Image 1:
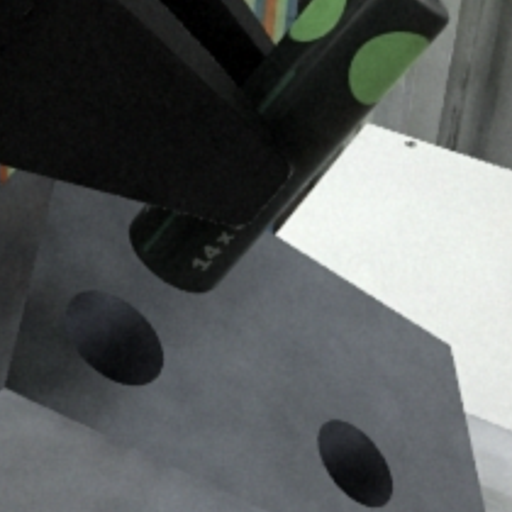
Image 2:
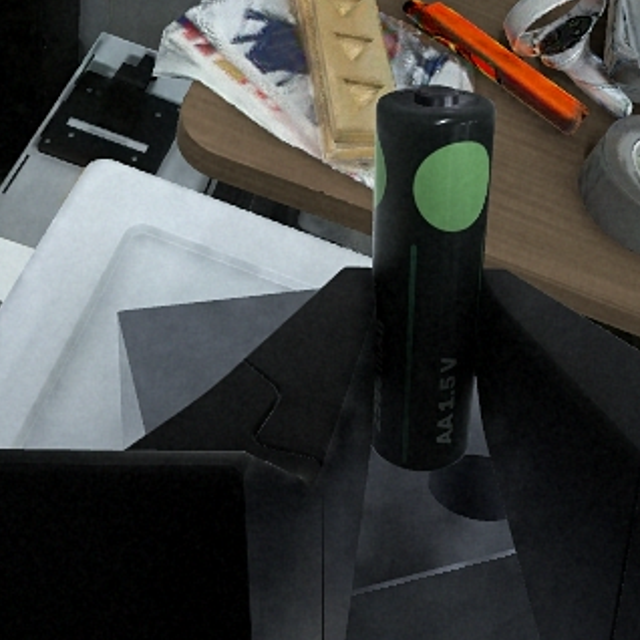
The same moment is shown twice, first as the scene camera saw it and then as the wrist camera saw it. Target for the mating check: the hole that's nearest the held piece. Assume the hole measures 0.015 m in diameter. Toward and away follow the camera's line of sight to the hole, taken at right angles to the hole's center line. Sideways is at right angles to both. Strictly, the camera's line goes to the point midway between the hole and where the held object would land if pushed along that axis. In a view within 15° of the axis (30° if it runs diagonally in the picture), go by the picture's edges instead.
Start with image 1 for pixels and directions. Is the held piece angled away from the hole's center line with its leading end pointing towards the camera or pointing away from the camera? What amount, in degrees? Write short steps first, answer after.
If it were straight, the held piece would be seen about 58° from end-on
It's seen about 60° from end-on
Its back end leans 60 - 58 = 2° away from the camera, so its leading end points towards the camera
Final answer: towards, 2°
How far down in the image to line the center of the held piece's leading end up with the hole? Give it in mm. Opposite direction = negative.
2.3
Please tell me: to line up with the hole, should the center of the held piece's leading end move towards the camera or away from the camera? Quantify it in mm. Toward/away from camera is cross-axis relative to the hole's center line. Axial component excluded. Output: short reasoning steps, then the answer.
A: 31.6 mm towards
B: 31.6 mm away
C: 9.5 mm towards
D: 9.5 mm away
Image 1: leading end at (171, 257), hole at (115, 337)
Image 2: leading end at (418, 440), hole at (478, 485)
Let g be the gap along the axis, d the offset away from image 1's camera, and s the offset downward in image 1
s ≈ -2.3 mm
In image 1 it looks 12.5 mm out along the axis: 0.8 g + 0.6 d + 0.01 s = 12.5
In image 2 it looks -9.0 mm across the axis (right is positive): -0.99 d - 0.16 s = -9.0
Solving: g = 8.6 mm, d = 9.5 mm
Final answer: C
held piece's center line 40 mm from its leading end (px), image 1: (358, 37)
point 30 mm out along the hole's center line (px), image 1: (264, 190)
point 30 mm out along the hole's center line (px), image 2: (500, 299)
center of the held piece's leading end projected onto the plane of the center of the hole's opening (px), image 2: (414, 490)
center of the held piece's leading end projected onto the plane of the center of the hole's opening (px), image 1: (134, 294)
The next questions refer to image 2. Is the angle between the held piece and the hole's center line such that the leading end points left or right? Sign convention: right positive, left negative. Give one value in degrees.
2
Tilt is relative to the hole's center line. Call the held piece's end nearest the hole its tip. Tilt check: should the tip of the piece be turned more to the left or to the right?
left
